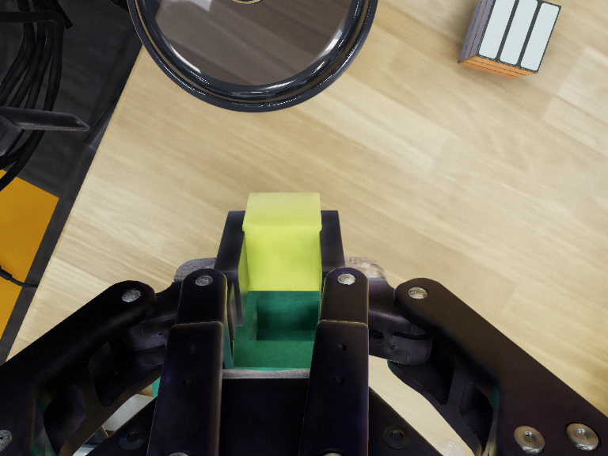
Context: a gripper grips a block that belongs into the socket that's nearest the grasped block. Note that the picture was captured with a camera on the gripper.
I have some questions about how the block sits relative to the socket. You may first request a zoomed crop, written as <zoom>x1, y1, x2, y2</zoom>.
<zoom>170, 180, 410, 420</zoom>
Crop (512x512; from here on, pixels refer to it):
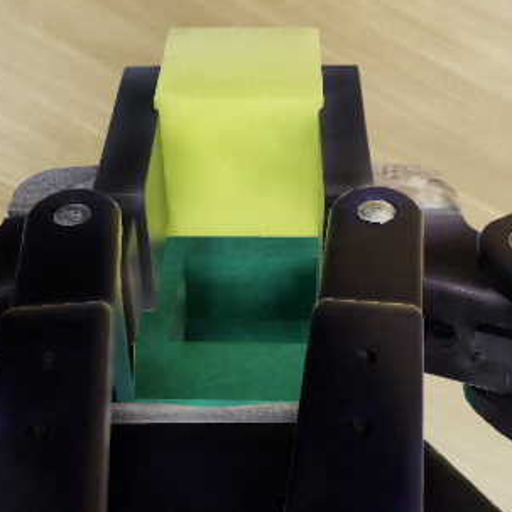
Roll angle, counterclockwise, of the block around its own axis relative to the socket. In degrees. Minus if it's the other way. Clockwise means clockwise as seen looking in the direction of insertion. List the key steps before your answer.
Across its leading end, its midline runs from x=169, y=193 to x=317, y=193
Matched to the socket, that would run from x=170, y=192 to x=317, y=194
So it's rolled about 1° counterclockwise
Answer: 1
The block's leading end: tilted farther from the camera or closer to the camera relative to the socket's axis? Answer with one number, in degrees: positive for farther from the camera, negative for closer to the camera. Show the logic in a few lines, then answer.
If it were straight, the block would be seen about 59° from end-on
It's seen about 56° from end-on
Its back end leans 59 - 56 = 3° closer to the camera, so its leading end points farther from the camera
Answer: 3
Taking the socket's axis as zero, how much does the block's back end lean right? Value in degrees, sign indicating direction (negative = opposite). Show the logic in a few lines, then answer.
Leading end at x=243, y=193
20 mm back along its center line: x=242, y=94
If it were straight, that would be at x=242, y=91
The difference has a component of 0.5 px left
At about 6.03 px/mm, that's 0.5 / 6.03 = 0.1 mm
Its back end leans asin(0.1 / 20) = 0° that way
Answer: 0
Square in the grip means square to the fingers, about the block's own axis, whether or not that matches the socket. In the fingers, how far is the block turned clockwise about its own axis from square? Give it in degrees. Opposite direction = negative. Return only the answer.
0
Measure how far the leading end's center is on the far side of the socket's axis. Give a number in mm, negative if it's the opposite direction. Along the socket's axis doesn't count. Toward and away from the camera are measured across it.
-5.0
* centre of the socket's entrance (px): x=247, y=296
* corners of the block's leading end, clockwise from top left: x=176, y=154, x=315, y=154, x=320, y=238, x=162, y=238
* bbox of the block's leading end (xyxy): [162, 154, 320, 238]
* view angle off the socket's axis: 53°
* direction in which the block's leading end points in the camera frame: [0.00, 0.87, 0.49]
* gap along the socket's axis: 26.0 mm
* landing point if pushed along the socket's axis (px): x=245, y=313
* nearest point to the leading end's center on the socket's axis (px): x=245, y=179
